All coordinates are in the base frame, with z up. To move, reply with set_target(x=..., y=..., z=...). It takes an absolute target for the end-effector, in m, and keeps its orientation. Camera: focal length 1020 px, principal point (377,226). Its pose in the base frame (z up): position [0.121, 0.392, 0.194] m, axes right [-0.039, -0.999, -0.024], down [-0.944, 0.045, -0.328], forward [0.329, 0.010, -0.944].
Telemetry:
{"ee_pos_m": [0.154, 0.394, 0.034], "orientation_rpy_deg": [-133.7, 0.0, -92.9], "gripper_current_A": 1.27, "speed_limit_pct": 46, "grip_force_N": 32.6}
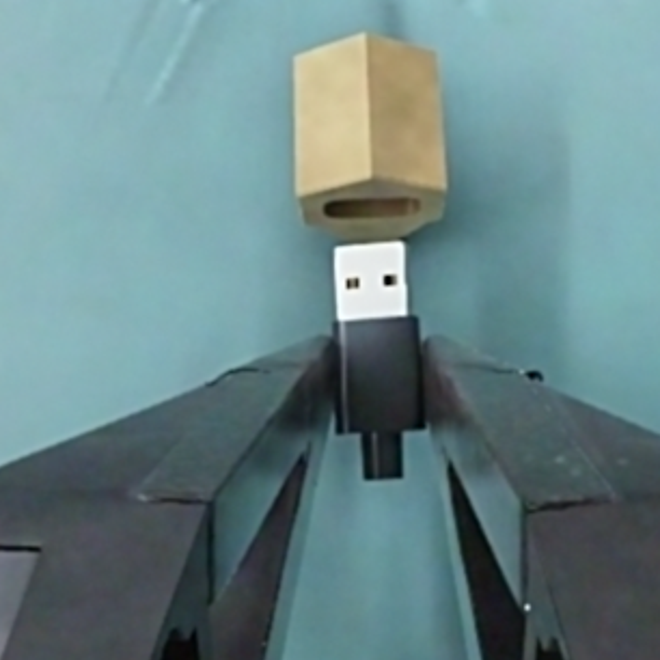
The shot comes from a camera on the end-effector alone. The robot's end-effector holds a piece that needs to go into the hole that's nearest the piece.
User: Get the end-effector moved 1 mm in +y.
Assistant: set_target(x=0.154, y=0.395, z=0.034)
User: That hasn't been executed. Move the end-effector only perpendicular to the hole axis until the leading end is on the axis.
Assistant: set_target(x=0.154, y=0.394, z=0.026)
